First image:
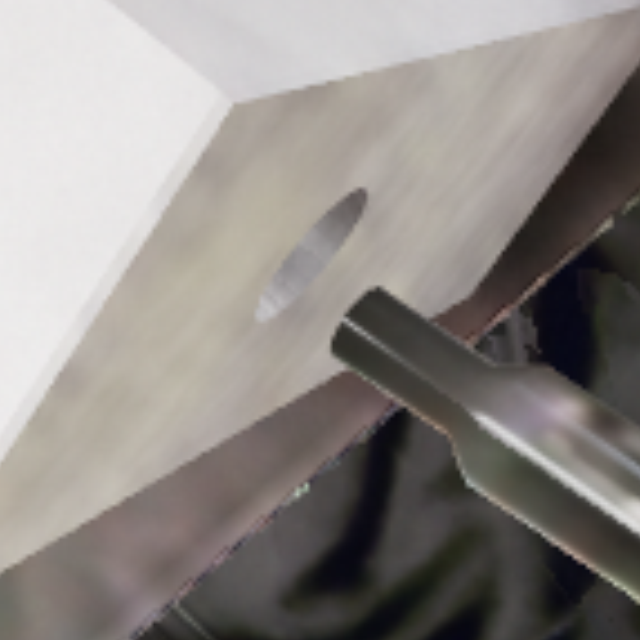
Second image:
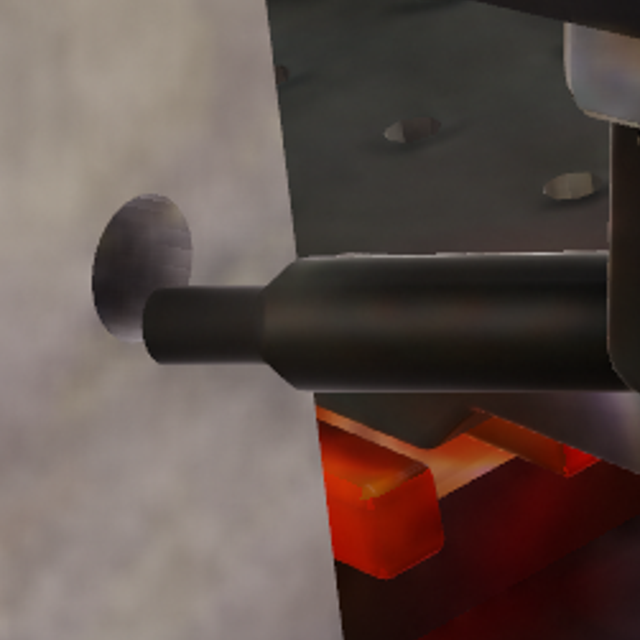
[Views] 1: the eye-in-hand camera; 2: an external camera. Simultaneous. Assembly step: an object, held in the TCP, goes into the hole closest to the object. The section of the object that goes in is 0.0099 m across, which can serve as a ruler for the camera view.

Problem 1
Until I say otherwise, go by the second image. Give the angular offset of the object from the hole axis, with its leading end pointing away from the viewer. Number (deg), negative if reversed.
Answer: -3
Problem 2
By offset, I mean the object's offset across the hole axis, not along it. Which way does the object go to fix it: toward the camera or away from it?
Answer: Away from the camera, 1 mm.
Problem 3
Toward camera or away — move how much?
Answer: 1 mm away from the camera.
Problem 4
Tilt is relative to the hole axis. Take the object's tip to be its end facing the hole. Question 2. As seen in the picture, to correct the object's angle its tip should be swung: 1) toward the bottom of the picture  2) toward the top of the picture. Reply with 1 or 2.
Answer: 2
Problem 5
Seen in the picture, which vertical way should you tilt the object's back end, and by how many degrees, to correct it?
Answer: Down, 10°
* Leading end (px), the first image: (357, 322)
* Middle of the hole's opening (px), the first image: (313, 254)
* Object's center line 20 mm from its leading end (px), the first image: (589, 480)
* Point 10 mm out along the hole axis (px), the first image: (429, 347)
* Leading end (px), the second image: (165, 325)
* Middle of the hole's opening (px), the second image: (142, 268)
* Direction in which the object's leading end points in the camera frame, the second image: [-0.75, -0.02, 0.66]
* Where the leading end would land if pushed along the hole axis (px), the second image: (120, 316)
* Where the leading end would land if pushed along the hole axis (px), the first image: (305, 281)
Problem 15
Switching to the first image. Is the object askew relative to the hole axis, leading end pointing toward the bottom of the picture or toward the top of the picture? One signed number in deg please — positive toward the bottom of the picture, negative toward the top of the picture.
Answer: 4
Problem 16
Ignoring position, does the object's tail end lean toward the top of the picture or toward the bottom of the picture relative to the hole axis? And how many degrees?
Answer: Up, 4 degrees
